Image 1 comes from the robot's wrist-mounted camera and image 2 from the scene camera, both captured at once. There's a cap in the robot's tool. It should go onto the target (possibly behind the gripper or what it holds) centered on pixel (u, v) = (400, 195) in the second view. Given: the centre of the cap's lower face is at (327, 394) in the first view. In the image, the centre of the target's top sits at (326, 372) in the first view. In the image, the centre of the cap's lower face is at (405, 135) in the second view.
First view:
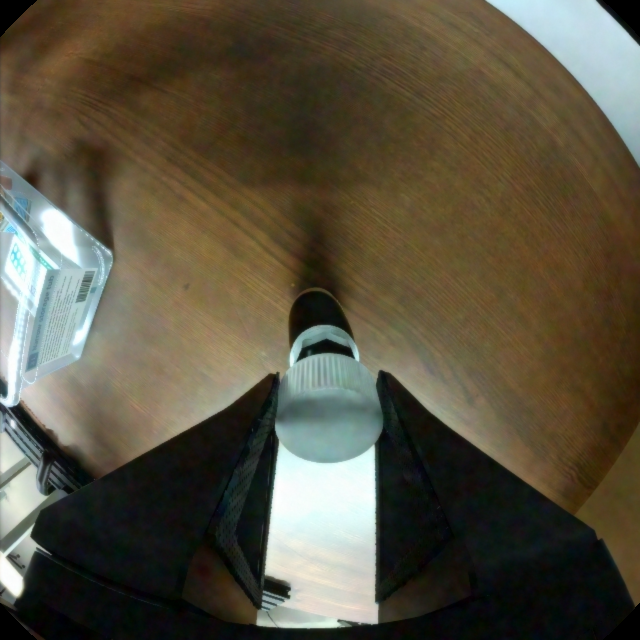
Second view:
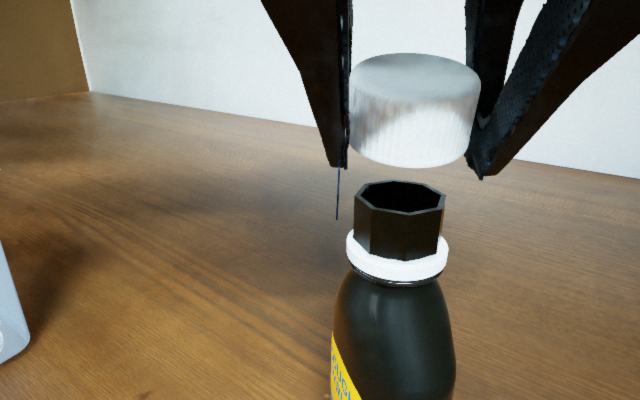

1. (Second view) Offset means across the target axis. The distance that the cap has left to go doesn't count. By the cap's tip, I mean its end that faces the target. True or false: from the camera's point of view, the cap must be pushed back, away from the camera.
True
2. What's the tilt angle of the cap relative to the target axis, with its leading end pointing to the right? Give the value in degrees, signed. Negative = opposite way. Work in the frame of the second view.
-3
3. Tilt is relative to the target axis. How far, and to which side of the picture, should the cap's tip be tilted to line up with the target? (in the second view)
3° to the right
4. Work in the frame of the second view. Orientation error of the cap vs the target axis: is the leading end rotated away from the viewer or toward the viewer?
away
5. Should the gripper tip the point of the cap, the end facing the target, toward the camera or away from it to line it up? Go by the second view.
Toward the camera
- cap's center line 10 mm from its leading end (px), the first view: (328, 416)
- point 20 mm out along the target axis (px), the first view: (329, 393)
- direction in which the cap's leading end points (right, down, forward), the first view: [-0.02, -0.40, 0.92]
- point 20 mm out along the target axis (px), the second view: (406, 123)
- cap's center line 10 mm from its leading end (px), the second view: (410, 98)
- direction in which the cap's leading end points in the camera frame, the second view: [0.00, 0.79, 0.62]
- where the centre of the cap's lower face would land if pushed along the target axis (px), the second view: (400, 197)
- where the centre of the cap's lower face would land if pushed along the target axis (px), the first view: (325, 376)
